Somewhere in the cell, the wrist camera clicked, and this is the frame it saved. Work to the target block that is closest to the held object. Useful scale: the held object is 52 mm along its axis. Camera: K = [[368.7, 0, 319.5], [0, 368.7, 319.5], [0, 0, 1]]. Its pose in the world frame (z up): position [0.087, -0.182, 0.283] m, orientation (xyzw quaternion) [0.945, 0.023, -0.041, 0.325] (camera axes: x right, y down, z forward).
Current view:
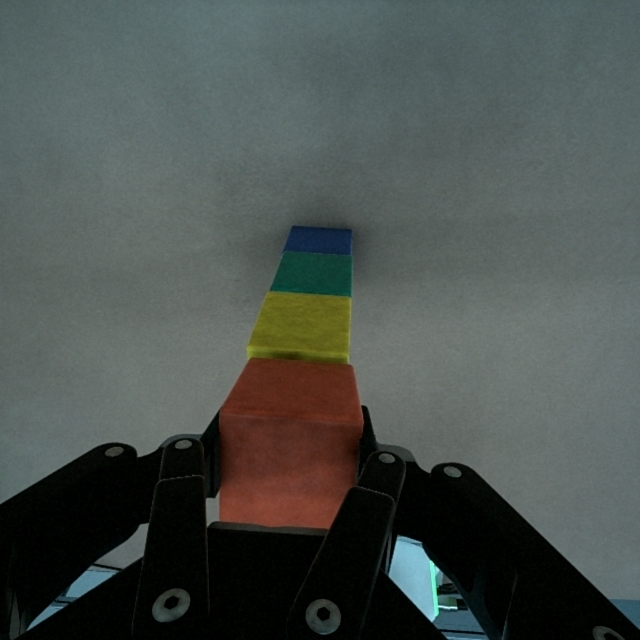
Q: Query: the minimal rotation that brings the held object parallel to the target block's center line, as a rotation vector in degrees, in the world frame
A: [23, -4, 0]
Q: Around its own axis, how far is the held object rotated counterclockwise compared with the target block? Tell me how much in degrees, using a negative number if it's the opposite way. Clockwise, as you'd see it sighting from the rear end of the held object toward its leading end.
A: -2
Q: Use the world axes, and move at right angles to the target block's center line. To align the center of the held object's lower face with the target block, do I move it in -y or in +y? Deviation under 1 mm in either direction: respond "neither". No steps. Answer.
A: neither
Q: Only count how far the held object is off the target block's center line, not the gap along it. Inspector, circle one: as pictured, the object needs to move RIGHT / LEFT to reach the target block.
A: Left
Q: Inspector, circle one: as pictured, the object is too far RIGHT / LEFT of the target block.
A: Right
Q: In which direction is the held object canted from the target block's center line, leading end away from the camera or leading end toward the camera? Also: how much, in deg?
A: 24 deg away
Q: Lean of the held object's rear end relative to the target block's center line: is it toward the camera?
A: yes
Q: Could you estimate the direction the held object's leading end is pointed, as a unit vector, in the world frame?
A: [-0.06, -0.39, -0.92]
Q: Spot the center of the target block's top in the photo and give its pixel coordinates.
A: [297, 386]
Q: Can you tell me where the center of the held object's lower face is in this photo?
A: [298, 407]
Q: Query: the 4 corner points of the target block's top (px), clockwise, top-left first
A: [245, 348], [348, 356], [342, 419], [254, 411]
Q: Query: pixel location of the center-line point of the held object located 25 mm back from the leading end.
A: [294, 435]
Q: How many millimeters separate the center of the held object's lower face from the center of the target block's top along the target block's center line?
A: 13.3 mm
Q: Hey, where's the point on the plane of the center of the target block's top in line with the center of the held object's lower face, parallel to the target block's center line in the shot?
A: [302, 387]
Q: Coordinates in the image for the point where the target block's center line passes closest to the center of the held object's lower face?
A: [293, 406]
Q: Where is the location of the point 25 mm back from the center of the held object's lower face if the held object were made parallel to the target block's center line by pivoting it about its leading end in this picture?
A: [290, 453]
